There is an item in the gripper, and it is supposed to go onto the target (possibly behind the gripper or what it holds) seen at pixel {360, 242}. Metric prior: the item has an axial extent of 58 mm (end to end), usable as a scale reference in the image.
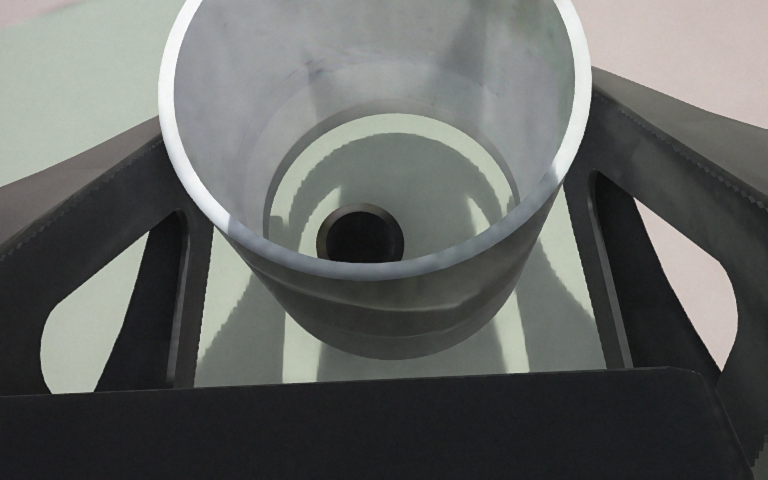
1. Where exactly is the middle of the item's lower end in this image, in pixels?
(392, 225)

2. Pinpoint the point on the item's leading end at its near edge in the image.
(380, 360)

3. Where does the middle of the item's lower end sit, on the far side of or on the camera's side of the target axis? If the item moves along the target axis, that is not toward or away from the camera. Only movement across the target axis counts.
far side

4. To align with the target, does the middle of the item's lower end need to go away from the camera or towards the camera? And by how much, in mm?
towards, 3.1 mm

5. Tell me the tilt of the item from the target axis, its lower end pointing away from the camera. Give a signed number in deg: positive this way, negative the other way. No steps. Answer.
2

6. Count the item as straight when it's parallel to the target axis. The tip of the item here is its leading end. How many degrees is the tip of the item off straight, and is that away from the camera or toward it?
2°, away from the camera

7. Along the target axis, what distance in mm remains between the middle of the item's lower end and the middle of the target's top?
3.4 mm

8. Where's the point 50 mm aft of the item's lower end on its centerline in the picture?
(375, 102)

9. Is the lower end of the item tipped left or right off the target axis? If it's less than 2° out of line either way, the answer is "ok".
right

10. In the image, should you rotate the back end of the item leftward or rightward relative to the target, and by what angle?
Rightward, 6°

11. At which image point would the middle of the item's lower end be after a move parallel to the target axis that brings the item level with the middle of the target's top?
(391, 231)
